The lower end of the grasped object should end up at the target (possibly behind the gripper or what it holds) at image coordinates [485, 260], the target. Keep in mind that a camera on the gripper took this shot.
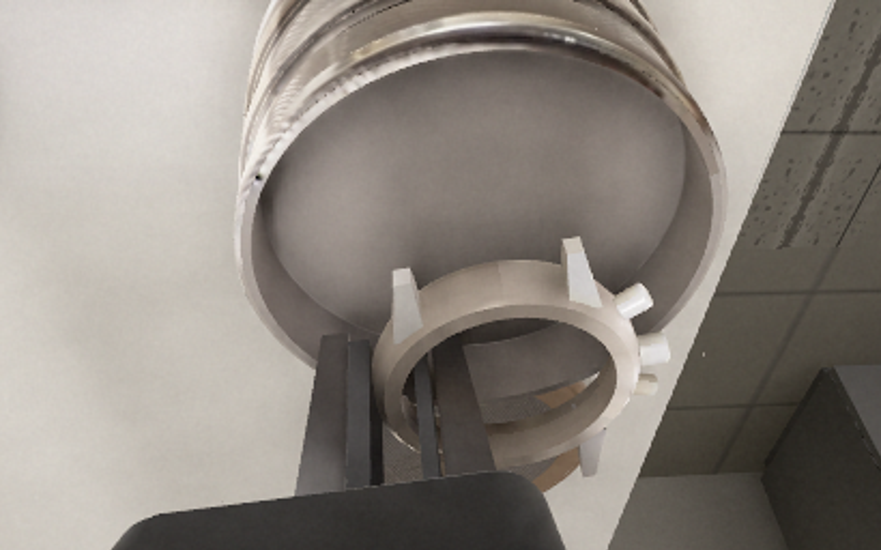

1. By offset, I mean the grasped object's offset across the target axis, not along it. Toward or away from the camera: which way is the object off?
Away from the camera

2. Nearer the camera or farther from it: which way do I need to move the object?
Nearer the camera.

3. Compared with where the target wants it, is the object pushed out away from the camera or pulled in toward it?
Pushed out

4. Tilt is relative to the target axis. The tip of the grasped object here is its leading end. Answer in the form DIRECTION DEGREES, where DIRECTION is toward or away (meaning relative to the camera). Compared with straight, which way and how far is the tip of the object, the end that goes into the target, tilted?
away 1.7
